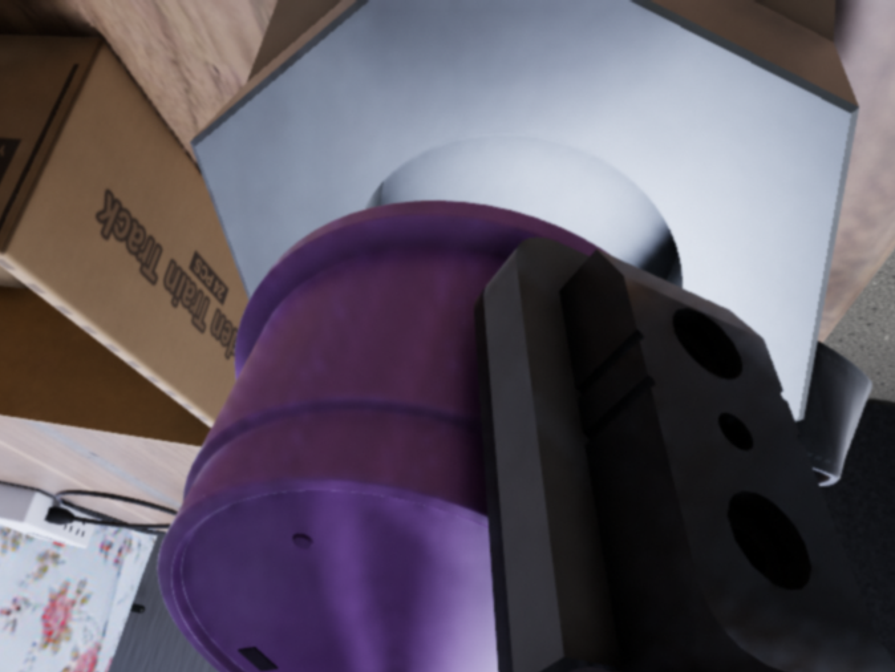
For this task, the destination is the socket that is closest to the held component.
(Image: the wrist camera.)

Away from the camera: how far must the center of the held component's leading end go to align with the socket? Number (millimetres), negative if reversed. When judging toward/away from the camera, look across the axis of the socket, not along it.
16

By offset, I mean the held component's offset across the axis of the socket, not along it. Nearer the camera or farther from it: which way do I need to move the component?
Farther from it.
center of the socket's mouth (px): (512, 289)
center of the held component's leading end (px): (465, 407)
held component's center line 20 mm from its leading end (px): (428, 532)
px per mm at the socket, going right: 5.5
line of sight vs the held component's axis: 44.5°
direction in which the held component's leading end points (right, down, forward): [0.20, -0.65, 0.73]
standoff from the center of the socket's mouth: 49 mm
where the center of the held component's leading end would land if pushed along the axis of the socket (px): (518, 209)
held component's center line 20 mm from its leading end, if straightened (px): (431, 533)
